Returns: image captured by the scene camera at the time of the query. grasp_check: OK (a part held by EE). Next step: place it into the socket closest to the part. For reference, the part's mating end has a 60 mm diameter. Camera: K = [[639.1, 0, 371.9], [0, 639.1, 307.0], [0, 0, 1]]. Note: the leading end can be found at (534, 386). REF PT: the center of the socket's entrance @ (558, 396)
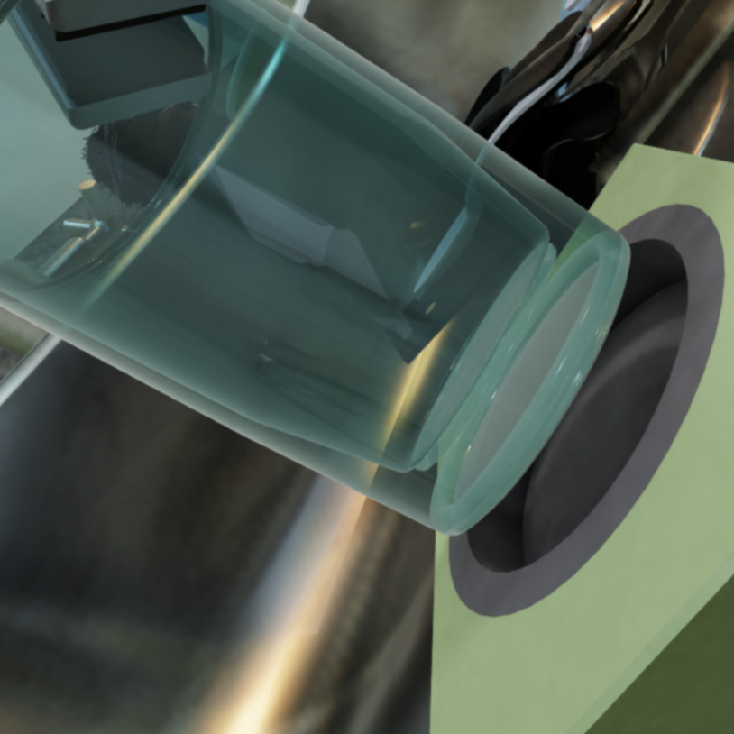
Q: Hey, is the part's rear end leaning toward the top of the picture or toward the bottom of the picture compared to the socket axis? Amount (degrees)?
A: 2 deg up
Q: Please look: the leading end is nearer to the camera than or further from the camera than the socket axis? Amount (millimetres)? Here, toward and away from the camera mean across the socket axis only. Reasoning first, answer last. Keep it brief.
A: Leading end at (534, 386), socket at (558, 396)
Gap along the axis ≈ 4.6 mm
Pushed straight in, it lands at (557, 399)
Its miss has a component of 0.3 px further from the camera
Scale that way ≈ 2.14 px/mm
Offset = 0.3 / 2.14 = 0.1 mm
=> 0.1 mm further
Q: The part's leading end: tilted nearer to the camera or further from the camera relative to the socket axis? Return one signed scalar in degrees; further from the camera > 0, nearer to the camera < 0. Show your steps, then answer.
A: If it were straight, the part would be seen about 72° from end-on
It's seen about 79° from end-on
Its rear end leans 79 - 72 = 7° further from the camera, so its leading end points nearer to the camera
=> -7
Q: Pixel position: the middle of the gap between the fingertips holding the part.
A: (132, 38)
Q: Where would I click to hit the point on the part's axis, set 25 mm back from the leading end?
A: (409, 312)
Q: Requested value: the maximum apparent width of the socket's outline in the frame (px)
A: 372
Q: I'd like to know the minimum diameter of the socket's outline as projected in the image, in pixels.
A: 143
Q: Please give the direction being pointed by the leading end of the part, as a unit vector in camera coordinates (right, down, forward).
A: [0.86, 0.51, -0.08]
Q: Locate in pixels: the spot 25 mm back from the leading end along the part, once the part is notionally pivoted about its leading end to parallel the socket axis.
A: (407, 317)
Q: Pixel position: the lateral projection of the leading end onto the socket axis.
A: (536, 384)
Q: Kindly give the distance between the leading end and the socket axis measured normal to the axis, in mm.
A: 0.5
